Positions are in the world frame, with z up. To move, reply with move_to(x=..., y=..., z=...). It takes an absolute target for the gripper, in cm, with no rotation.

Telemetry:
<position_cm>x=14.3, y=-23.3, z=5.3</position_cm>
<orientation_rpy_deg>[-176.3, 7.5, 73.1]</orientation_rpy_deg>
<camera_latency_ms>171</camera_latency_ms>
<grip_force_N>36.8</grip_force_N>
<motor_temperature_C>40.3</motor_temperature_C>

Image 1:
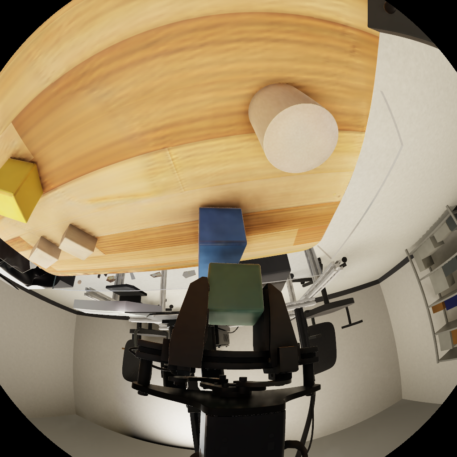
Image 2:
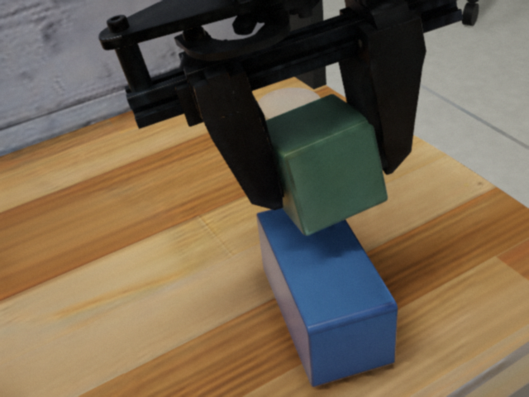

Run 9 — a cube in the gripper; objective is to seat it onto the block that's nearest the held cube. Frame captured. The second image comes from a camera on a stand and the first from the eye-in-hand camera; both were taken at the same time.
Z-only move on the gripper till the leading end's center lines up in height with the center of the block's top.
move_to(x=14.3, y=-23.3, z=4.1)

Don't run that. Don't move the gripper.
move_to(x=14.3, y=-23.3, z=5.3)
